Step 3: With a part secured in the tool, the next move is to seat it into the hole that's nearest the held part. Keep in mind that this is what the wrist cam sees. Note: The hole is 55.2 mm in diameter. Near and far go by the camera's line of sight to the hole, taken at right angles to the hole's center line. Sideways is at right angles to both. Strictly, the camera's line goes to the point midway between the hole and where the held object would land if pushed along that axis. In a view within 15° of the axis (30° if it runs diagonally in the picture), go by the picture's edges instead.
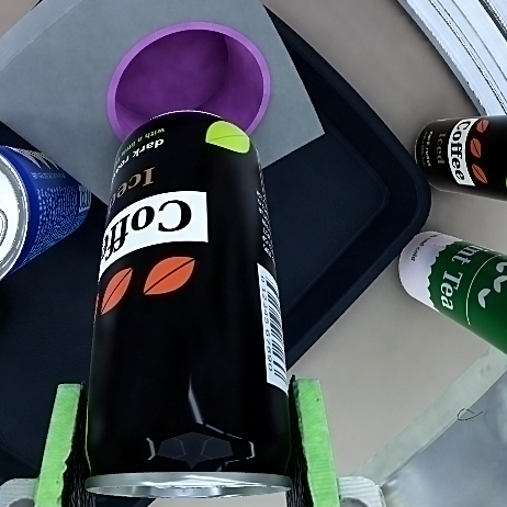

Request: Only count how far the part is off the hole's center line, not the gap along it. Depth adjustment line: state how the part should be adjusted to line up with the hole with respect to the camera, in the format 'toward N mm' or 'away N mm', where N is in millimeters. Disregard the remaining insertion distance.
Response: toward 17.4 mm
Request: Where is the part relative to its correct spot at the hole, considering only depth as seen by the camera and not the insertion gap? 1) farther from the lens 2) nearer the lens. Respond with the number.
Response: 1
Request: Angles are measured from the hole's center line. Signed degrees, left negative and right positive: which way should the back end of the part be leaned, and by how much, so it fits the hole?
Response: +17°
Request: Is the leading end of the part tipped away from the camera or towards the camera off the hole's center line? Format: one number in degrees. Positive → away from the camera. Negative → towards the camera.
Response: -1
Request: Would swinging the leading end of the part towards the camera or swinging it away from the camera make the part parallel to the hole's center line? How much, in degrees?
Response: Away, 1°
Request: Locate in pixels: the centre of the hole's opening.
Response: (192,99)
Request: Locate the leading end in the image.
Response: (187,158)
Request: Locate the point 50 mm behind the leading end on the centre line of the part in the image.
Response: (187,265)
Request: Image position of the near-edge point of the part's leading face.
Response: (158,113)
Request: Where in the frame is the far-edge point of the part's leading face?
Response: (211,197)
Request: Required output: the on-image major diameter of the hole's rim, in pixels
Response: 152 px
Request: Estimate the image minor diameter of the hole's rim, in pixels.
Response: 126 px
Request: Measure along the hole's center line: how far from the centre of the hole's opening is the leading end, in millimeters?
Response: 8.6 mm
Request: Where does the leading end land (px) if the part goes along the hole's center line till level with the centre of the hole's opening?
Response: (181,147)
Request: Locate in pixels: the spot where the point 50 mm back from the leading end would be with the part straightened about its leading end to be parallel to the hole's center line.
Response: (231,247)
